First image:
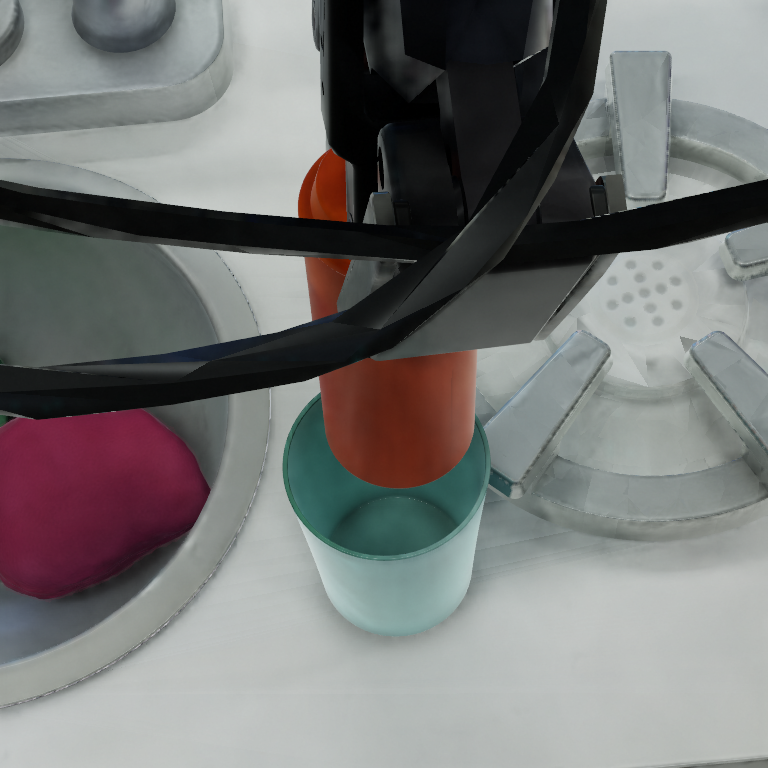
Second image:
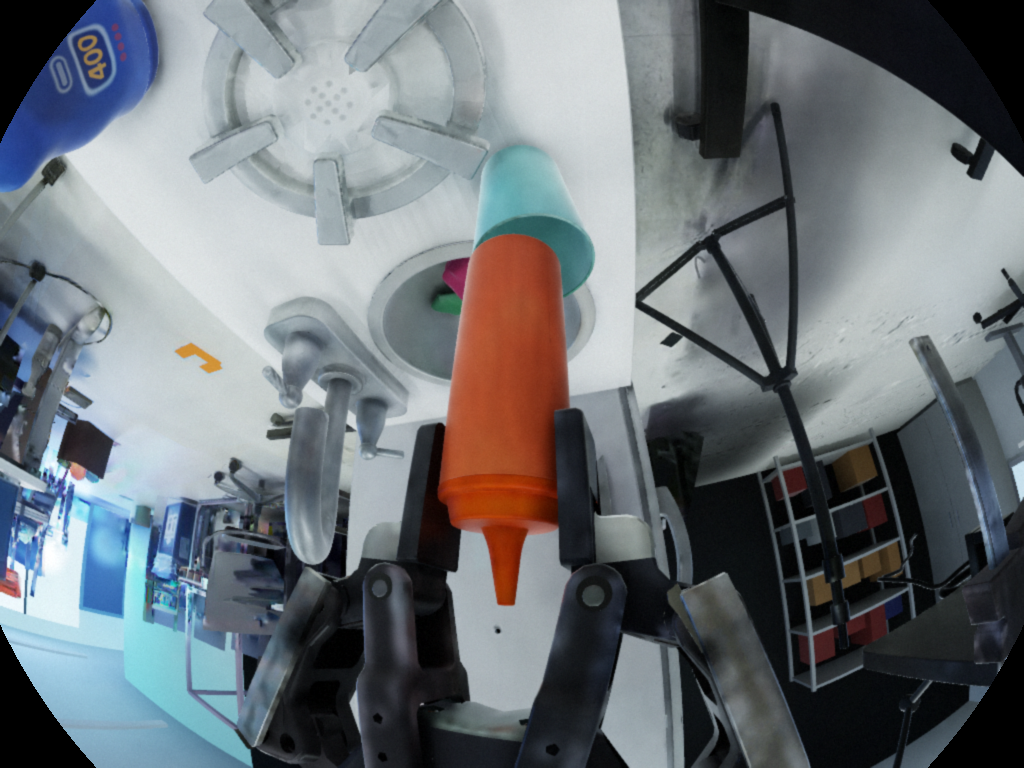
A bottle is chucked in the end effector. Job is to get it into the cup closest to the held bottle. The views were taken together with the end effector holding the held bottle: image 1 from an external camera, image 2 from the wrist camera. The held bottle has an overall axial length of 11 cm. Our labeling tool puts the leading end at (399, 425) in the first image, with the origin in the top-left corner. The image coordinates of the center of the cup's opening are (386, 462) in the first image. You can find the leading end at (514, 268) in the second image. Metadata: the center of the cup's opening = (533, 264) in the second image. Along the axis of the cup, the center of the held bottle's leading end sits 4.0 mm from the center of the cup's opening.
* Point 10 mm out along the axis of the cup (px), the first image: (384, 444)
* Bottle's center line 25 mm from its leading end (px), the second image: (512, 319)
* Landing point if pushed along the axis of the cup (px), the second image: (513, 261)
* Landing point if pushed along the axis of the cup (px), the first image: (400, 432)
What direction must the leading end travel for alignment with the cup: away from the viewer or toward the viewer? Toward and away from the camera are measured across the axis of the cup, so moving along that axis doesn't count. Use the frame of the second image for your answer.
Away
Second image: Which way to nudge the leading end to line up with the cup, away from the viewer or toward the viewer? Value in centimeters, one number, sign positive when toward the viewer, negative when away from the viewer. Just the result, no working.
-0.3
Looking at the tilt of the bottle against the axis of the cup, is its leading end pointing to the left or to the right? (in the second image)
Right
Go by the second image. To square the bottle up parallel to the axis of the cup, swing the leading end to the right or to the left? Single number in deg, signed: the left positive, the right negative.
5
